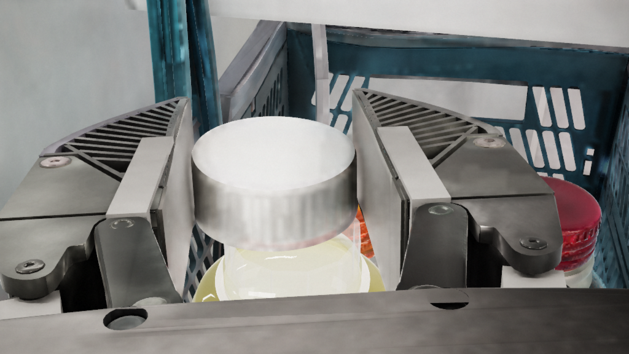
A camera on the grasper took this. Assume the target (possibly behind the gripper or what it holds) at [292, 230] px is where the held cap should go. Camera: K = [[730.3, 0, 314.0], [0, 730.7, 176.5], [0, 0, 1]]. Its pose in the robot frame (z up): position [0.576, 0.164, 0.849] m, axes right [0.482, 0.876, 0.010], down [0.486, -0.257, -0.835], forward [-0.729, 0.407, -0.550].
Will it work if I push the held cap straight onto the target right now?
Not yet. Tilt the held cap's rear end 6° to the near side, pivoting on its leading end. Shift the held cap 4 mm right and 2 mm to the near side. Then slide it straight on.
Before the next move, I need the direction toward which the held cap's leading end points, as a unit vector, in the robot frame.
[0.09, -0.04, -0.99]
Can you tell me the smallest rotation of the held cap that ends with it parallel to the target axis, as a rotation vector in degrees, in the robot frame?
[2, 5, 0]
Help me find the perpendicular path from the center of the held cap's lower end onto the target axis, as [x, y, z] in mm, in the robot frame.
[3.2, 2.7, 0.0]
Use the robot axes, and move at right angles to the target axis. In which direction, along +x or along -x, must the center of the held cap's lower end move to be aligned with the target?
+x
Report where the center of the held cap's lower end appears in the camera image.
(276, 206)
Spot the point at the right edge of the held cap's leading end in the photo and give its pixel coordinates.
(358, 205)
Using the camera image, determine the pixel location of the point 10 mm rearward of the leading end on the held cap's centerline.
(275, 170)
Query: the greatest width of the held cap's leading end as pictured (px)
164
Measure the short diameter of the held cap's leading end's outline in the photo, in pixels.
82
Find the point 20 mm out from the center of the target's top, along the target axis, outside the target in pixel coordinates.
(291, 161)
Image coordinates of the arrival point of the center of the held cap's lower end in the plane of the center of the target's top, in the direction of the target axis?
(276, 226)
